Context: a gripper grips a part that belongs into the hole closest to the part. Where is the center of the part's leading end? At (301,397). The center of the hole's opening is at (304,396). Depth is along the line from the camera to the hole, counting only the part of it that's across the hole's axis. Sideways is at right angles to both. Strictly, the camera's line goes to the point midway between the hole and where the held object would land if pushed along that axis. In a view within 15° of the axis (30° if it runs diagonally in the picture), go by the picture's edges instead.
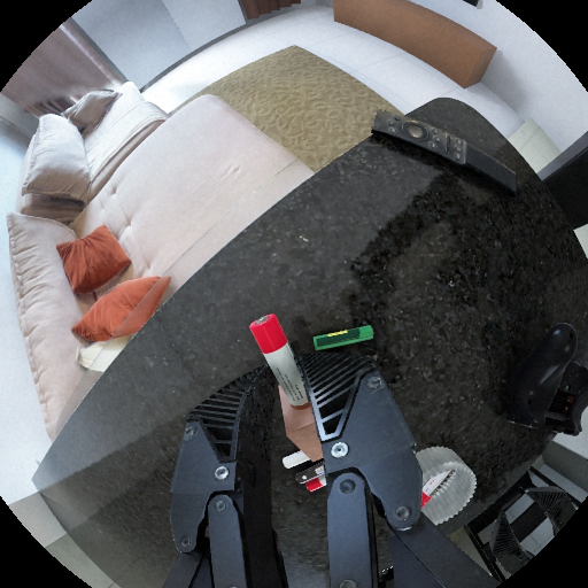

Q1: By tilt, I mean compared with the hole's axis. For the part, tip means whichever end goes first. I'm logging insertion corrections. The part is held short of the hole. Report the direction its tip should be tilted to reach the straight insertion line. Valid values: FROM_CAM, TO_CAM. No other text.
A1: FROM_CAM
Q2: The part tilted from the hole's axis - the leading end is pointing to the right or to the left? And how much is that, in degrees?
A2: 6.5° left
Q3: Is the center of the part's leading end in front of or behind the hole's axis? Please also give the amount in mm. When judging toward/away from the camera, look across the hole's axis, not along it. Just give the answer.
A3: 1 mm in front
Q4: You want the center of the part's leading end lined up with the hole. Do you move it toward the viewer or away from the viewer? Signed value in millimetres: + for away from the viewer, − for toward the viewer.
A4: 1
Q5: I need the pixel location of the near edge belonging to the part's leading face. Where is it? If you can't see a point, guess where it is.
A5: (306,403)
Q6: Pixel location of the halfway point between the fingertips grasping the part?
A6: (282,357)
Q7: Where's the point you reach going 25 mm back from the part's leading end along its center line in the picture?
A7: (282,361)
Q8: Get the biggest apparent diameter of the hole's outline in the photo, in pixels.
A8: 35
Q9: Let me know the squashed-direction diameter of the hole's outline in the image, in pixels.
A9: 23
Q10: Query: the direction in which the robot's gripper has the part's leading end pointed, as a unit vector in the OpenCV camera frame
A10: [0.40, 0.90, 0.18]
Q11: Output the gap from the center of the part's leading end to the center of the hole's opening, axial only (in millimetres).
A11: 2
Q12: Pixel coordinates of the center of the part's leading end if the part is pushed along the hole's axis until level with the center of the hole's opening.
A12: (303,399)
